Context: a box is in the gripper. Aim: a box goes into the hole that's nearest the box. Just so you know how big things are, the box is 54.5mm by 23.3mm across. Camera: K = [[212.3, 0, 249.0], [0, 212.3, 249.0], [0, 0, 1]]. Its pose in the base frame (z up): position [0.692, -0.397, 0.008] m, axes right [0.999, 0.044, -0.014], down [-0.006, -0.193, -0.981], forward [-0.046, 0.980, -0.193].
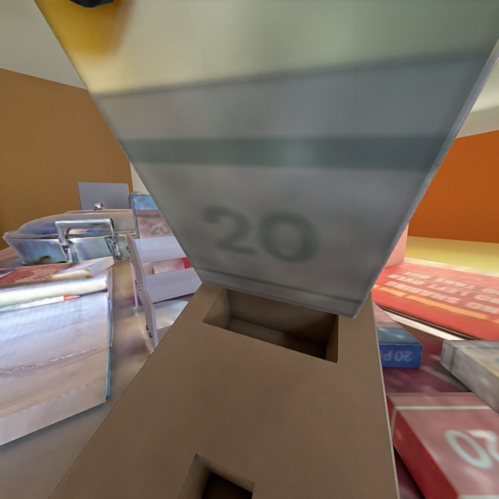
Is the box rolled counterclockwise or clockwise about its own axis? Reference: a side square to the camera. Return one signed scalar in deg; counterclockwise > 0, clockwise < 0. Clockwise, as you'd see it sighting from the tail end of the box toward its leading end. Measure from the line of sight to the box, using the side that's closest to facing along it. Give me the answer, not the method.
-18
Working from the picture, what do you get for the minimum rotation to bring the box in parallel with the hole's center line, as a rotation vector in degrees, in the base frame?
[-12, 6, 3]
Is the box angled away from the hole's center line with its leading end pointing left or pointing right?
Right
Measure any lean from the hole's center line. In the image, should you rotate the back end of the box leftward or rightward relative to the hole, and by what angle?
Rightward, 5°
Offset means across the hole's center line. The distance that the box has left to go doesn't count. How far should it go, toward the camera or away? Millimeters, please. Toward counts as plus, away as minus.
+2.0 mm
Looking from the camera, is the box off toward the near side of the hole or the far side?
Far side
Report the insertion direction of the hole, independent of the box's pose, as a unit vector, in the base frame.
[0.00, 0.44, -0.90]
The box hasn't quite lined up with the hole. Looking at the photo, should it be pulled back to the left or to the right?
It should be pulled back to the left.
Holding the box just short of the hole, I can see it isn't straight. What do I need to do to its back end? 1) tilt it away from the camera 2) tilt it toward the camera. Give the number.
1
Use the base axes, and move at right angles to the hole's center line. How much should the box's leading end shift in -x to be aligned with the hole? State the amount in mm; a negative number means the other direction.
1.8
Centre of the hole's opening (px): (271, 316)
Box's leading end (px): (277, 271)
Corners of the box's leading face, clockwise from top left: (224, 239), (358, 259), (356, 319), (200, 282)
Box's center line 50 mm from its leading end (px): (264, 128)
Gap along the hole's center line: 24.9 mm
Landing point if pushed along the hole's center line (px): (274, 312)
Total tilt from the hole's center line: 14 deg
